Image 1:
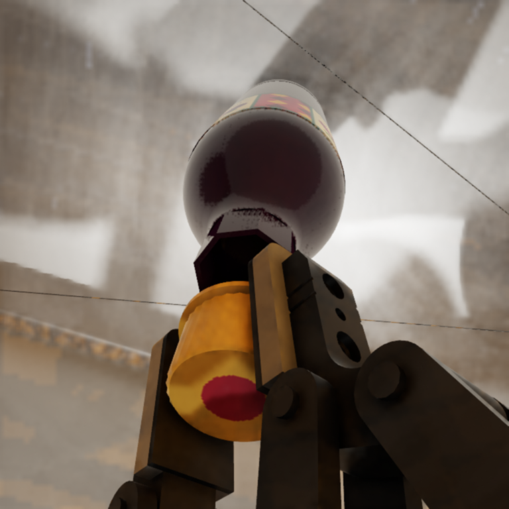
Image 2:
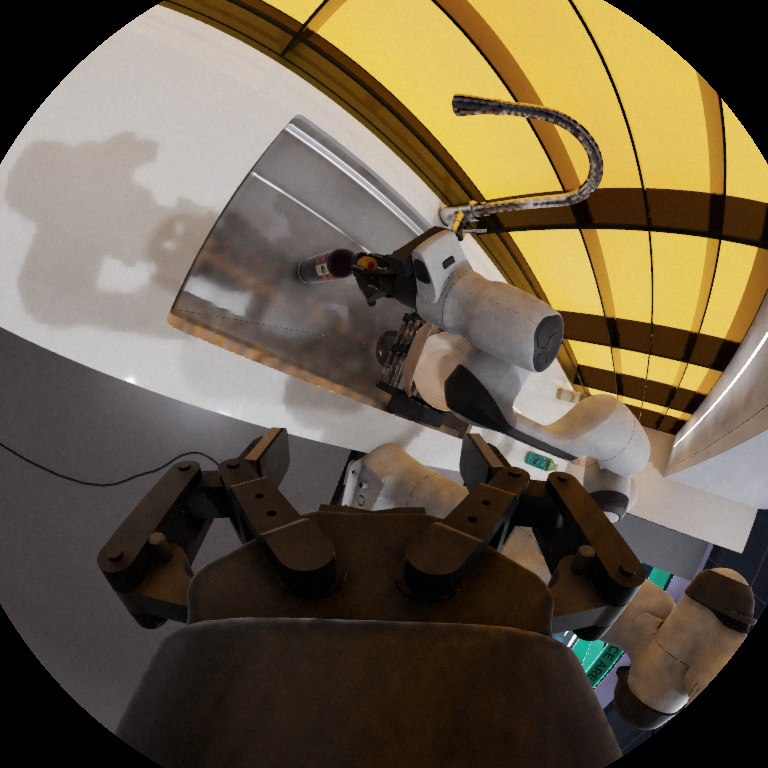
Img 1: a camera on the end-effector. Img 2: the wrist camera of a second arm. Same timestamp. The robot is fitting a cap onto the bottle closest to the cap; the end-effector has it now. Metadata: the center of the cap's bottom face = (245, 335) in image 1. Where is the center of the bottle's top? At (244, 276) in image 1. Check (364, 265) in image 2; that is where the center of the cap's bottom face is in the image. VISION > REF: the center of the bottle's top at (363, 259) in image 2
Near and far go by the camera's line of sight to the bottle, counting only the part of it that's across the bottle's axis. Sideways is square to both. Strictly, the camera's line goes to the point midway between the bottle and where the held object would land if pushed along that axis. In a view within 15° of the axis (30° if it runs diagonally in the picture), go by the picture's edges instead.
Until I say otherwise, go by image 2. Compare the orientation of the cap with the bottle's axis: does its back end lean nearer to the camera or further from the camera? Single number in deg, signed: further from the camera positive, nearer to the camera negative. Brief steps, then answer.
If it were straight, the cap would be seen about 36° from end-on
It's seen about 31° from end-on
Its back end leans 36 - 31 = 5° nearer to the camera, so its leading end points further from the camera
Answer: -5
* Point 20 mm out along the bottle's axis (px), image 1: (235, 317)
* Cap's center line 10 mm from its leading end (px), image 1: (240, 365)
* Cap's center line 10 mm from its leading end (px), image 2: (367, 265)
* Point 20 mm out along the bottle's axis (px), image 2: (370, 257)
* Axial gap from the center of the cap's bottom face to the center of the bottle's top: 7.4 mm
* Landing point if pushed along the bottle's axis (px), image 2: (362, 265)
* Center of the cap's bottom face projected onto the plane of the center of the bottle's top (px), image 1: (248, 320)
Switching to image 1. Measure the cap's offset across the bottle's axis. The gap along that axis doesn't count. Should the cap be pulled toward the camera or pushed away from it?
pulled
